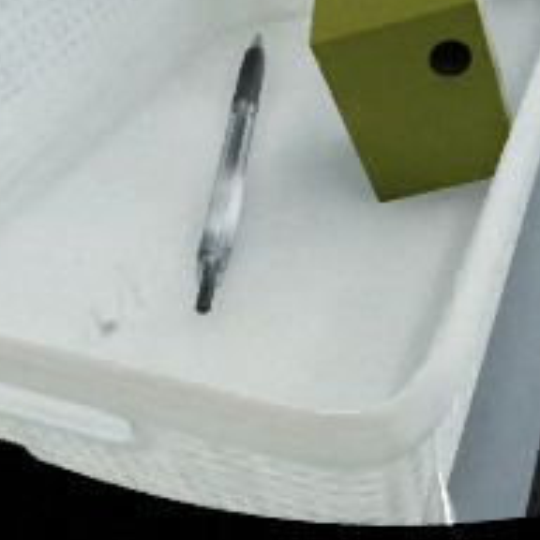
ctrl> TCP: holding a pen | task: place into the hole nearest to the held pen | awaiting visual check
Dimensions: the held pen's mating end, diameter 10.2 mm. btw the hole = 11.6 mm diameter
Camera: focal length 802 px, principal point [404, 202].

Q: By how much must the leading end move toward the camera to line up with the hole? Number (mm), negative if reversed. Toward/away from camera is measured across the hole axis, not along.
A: +6
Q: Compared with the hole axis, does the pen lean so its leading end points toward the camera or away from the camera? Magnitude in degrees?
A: Can't tell exactly from this view: somewhere between 13° toward and 18° away. A closer look or another angle would help.
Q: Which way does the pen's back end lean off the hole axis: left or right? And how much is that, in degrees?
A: Unclear from this view: somewhere between 20° left and 11° right. I'd look again from closer, or from another side.
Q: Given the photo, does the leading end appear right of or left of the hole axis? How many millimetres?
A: Left, 9 mm
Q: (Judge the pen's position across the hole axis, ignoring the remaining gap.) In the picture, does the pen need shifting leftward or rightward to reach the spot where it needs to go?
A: It needs shifting rightward.
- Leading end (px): [436, 472]
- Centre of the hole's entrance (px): [450, 58]
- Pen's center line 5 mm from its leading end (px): [437, 501]
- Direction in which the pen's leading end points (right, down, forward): [-0.02, -0.69, 0.72]
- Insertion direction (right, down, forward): [-0.02, -0.69, 0.73]
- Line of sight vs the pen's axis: 63°
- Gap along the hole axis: 116 mm
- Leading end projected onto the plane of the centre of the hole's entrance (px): [417, 80]
